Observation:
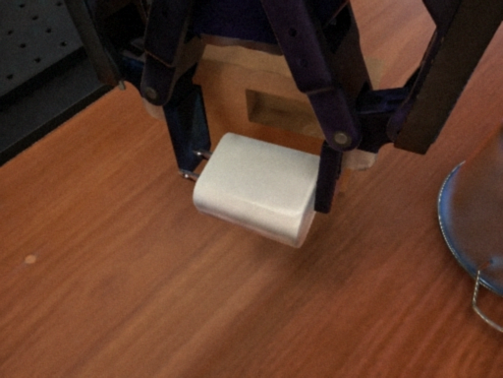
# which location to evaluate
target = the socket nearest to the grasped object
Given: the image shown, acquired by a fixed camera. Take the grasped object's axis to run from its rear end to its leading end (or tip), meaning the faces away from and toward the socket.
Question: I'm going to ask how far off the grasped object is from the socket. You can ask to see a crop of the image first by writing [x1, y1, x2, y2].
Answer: [190, 20, 420, 250]
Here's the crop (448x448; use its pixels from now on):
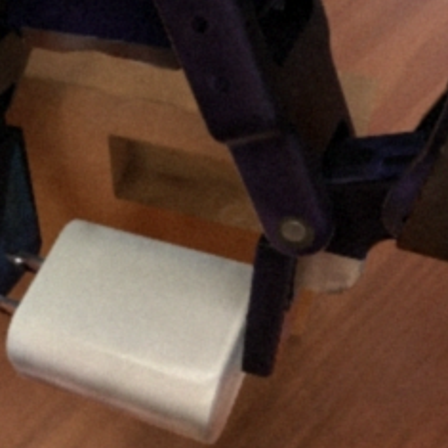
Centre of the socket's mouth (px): (202, 188)
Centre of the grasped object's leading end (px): (174, 258)
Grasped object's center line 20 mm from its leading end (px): (141, 328)
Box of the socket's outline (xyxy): [107, 133, 307, 239]
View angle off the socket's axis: 52 deg
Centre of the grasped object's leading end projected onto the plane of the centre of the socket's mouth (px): (202, 183)
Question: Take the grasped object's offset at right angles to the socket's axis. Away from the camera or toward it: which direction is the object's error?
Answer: Toward the camera.
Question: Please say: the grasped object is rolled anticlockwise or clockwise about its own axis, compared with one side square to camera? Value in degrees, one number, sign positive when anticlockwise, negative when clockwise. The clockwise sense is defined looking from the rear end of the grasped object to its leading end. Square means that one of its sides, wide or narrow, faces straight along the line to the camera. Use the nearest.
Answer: 20
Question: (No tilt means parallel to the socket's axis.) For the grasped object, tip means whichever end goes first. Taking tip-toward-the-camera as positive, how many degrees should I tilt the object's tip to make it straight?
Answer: -2 degrees
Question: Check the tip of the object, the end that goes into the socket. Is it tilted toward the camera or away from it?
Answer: Toward the camera
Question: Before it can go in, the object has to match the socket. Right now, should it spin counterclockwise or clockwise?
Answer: clockwise
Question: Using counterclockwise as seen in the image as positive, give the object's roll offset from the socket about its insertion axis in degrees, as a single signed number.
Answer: 6
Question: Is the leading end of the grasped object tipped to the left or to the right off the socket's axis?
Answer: Right
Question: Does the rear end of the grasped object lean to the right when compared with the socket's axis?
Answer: No
